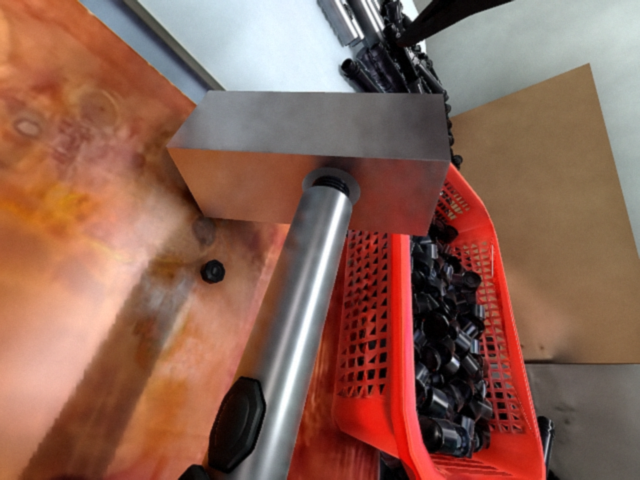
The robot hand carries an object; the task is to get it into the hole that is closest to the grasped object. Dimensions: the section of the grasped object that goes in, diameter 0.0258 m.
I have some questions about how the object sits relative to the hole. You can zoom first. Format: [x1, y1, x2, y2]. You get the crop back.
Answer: [160, 120, 430, 390]
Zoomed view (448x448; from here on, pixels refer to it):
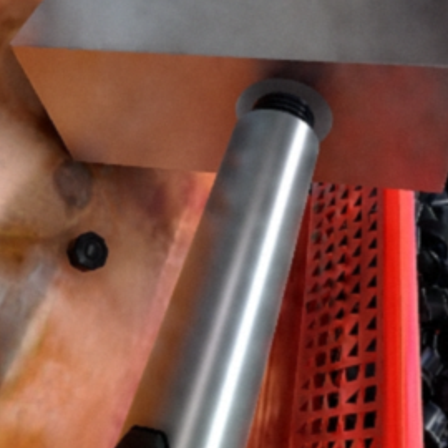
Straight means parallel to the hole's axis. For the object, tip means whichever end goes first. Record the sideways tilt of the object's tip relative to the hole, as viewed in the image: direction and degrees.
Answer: Right, 3.5°
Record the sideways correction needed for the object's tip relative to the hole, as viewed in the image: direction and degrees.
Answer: Left, 3.5°
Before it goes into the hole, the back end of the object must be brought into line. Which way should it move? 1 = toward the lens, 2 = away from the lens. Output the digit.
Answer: 1
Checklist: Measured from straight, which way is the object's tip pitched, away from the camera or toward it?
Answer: The tip is pitched 3.9° toward the camera.
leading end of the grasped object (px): (284, 112)
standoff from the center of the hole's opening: 3 mm
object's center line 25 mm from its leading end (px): (264, 176)
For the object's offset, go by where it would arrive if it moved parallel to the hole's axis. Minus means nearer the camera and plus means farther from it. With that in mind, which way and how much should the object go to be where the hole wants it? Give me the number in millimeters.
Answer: +5 mm
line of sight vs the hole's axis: 44.6 deg
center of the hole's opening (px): (283, 117)
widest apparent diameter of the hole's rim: 98 px
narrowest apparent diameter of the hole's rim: 70 px
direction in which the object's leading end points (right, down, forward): [0.24, -0.81, 0.53]
